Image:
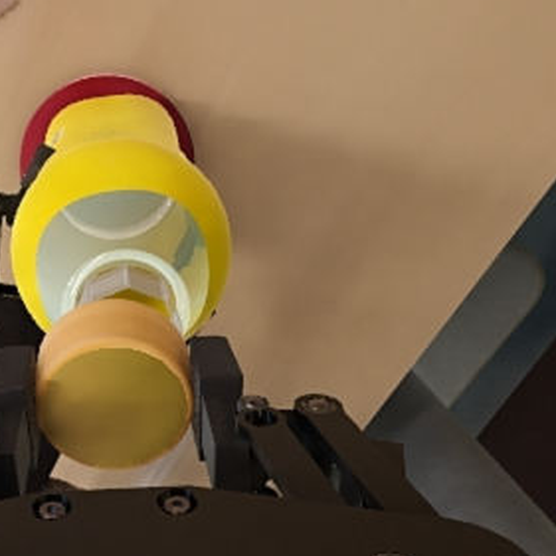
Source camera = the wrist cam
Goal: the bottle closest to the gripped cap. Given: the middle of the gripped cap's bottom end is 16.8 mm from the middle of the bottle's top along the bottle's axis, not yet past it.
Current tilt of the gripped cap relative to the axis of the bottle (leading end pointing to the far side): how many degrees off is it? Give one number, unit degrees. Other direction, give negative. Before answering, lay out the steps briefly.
If it were straight, the gripped cap would be seen about 26° from end-on
It's seen about 31° from end-on
Its tail end leans 31 - 26 = 5° to the far side, so its leading end points to the near side
Final answer: -5
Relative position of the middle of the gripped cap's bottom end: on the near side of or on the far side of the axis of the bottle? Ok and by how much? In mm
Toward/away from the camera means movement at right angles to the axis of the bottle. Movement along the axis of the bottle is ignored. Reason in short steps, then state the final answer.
Leading end at (113, 365), bottle at (128, 335)
Gap along the axis ≈ 16.8 mm
Pushed straight on, it lands at (111, 333)
Its miss has a component of 3.1 px to the near side
Scale that way ≈ 3.96 px/mm
Offset = 3.1 / 3.96 = 0.8 mm
Final answer: 0.8 mm to the near side
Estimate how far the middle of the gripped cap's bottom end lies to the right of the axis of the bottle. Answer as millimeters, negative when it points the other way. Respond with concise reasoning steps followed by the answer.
Leading end at (113, 365), bottle at (128, 335)
Gap along the axis ≈ 16.8 mm
Pushed straight on, it lands at (111, 333)
Its miss has a component of 16.0 px left
Scale that way ≈ 4.33 px/mm
Offset = 16.0 / 4.33 = 3.7 mm
Final answer: -3.7
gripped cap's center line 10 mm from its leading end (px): (114, 392)
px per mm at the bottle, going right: 4.3
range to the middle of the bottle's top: 15.9 cm
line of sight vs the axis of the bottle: 24°
